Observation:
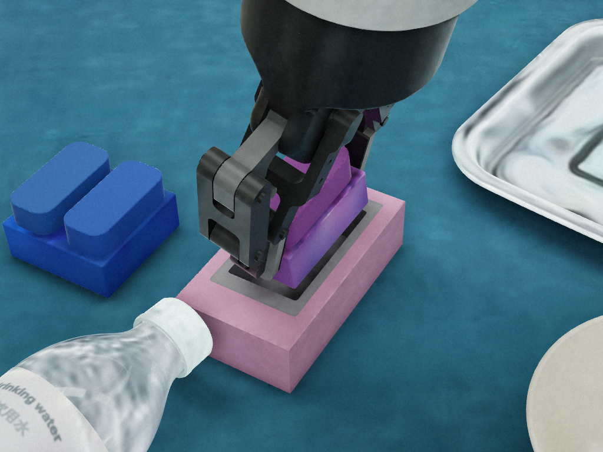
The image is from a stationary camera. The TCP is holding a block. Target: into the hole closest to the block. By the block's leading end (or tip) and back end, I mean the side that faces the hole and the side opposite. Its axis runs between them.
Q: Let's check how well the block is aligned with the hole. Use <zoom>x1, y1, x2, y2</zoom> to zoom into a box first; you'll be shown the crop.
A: <zoom>180, 60, 490, 370</zoom>
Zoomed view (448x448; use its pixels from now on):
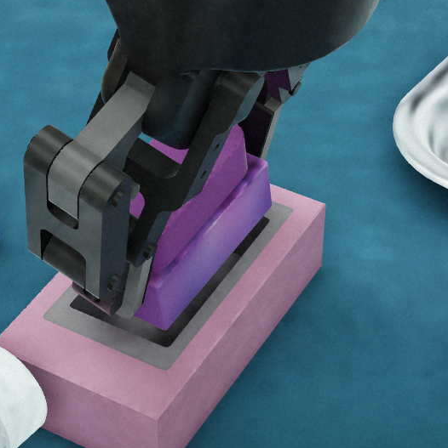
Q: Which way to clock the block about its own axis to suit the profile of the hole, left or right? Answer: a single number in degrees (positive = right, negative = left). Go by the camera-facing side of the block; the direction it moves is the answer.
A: 5
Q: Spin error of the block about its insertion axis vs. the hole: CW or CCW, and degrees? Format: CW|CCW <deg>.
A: CW 5
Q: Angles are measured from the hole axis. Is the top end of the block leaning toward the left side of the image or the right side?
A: Left side
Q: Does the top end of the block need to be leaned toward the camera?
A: No
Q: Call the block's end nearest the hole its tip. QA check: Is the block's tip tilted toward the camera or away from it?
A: The tip is tilted 4° away from the camera.
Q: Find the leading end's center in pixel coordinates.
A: [182, 249]
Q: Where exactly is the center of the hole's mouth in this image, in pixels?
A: [173, 261]
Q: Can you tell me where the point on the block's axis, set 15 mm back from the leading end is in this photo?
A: [177, 217]
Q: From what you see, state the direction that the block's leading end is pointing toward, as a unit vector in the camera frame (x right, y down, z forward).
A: [0.11, 0.68, 0.73]
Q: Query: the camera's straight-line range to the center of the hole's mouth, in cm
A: 49.7 cm
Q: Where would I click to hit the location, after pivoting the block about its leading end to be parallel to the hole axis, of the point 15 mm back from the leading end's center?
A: [182, 215]
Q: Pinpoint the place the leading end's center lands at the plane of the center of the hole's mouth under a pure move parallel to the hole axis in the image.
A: [182, 260]
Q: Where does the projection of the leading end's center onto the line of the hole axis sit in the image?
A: [173, 250]
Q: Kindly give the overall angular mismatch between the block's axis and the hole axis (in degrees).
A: 7°
